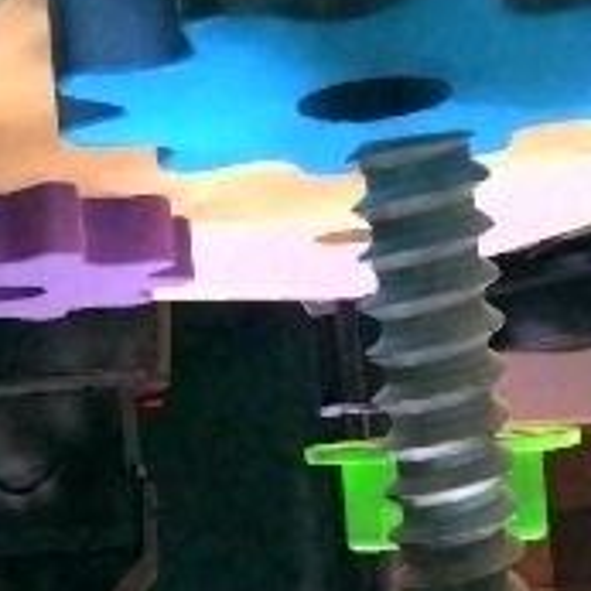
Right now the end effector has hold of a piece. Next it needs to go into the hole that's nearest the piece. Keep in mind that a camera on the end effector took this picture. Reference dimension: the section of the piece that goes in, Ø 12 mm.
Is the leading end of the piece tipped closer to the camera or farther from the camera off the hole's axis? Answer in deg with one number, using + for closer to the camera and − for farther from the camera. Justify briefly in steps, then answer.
If it were straight, the piece would be seen about 76° from end-on
It's seen about 91° from end-on
Its tail end leans 91 - 76 = 15° farther from the camera, so its leading end points closer to the camera
So: 15
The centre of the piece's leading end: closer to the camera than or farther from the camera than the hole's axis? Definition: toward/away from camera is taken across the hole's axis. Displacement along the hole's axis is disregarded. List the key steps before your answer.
Leading end at (408,135), hole at (374,101)
Gap along the axis ≈ 3.9 mm
Pushed straight in, it lands at (403,88)
Its miss has a component of 9.3 px closer to the camera
Scale that way ≈ 3.26 px/mm
Offset = 9.3 / 3.26 = 2.9 mm
So: Closer
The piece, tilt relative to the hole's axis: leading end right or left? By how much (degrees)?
0°
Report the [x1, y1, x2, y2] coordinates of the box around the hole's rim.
[295, 77, 453, 122]
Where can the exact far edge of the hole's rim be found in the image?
(376,121)
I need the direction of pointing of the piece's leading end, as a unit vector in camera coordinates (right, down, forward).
[-0.12, -0.96, -0.24]
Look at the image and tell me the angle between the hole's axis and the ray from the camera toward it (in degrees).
75
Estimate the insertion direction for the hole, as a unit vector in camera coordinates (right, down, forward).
[-0.10, -1.00, 0.01]
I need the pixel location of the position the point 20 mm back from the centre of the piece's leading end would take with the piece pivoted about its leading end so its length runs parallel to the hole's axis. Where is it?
(432,379)
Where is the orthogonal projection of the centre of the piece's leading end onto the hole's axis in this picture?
(378,147)
